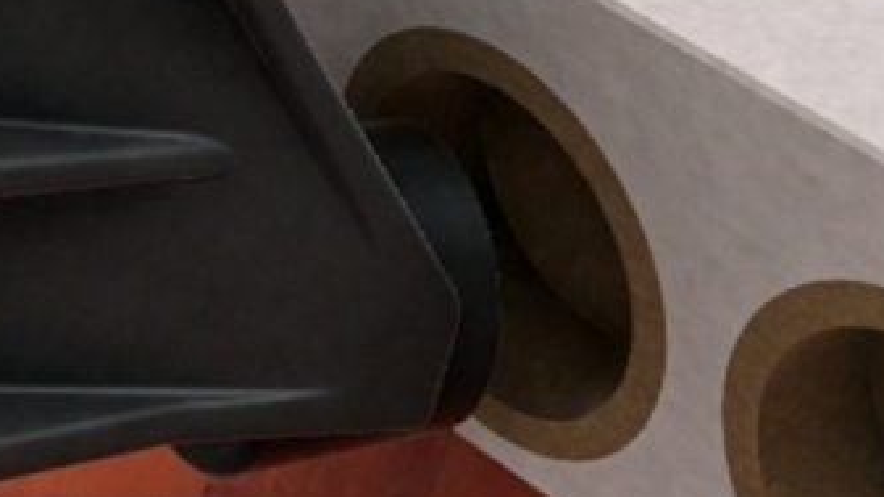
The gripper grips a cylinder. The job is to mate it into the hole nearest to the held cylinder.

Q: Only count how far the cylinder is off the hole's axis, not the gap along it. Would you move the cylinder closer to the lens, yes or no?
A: Yes
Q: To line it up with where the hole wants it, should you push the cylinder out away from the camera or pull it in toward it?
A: Pull in
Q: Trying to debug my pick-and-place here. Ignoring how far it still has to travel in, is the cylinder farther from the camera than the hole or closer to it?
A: Farther
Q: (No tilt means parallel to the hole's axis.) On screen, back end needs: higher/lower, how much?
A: Lower, 16°
